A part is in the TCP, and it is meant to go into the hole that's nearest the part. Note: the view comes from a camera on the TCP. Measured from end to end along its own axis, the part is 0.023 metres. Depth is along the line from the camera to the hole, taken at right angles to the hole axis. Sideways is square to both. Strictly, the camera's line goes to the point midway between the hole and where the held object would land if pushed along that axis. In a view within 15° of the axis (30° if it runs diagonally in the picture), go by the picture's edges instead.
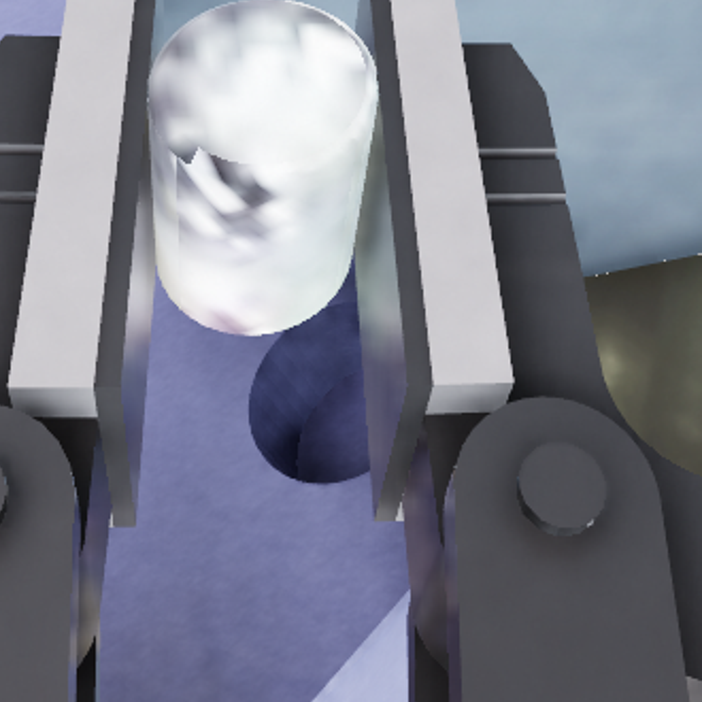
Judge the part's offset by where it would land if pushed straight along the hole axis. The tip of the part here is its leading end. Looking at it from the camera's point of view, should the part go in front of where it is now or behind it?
front

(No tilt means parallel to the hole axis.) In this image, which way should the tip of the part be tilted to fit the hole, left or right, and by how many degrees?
Right, 19.0 degrees
